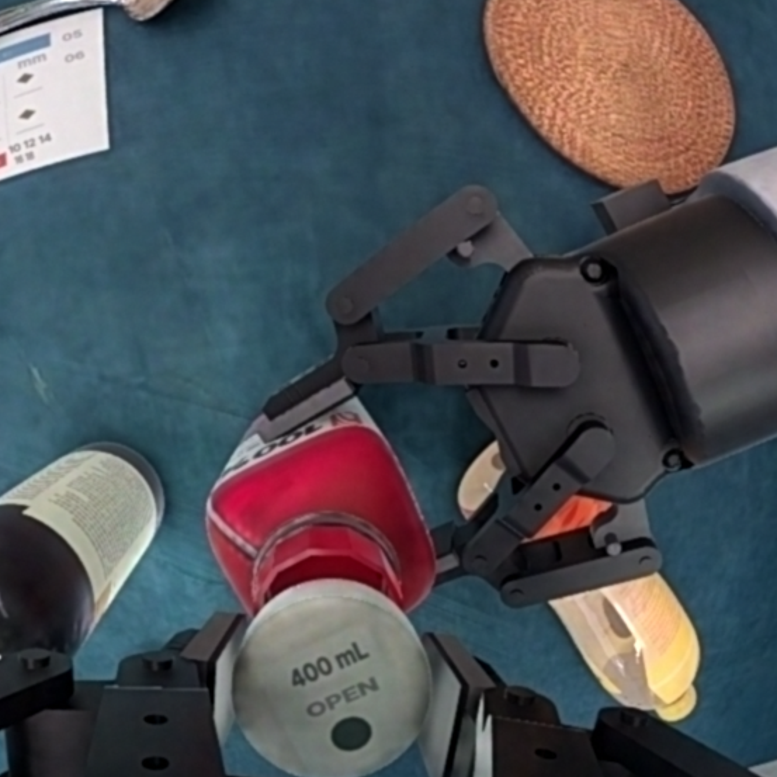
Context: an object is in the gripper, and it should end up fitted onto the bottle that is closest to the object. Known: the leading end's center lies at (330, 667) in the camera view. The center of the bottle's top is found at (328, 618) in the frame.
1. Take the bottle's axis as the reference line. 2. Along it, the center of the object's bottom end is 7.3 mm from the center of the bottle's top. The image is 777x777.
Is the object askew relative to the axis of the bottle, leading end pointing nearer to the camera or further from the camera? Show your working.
If it were straight, the object would be seen about 34° from end-on
It's seen about 19° from end-on
Its rear end leans 34 - 19 = 15° nearer to the camera, so its leading end points further from the camera
Answer: Further

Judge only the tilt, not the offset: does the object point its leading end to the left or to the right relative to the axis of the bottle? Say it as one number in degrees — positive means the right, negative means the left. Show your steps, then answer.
Leading end at (330, 667)
10 mm back along its center line: (331, 682)
If it were straight, that would be at (331, 693)
The difference has a component of 0.2 px to the left
At about 4.78 px/mm, that's 0.2 / 4.78 = 0.0 mm
Its rear end leans asin(0.0 / 10) = 0° that way
Answer: 0

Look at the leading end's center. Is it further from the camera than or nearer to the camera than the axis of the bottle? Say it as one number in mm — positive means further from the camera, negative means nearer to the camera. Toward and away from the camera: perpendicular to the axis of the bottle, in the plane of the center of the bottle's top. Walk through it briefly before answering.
Leading end at (330, 667), bottle at (328, 618)
Gap along the axis ≈ 7.3 mm
Pushed straight on, it lands at (329, 649)
Its miss has a component of 31.3 px further from the camera
Scale that way ≈ 3.7 px/mm
Offset = 31.3 / 3.7 = 8.5 mm
Answer: 8.5

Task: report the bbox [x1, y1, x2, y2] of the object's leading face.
[241, 578, 419, 747]

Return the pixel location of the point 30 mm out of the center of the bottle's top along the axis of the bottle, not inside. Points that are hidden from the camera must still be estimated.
(331, 698)

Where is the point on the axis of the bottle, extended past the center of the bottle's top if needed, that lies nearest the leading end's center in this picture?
(328, 634)
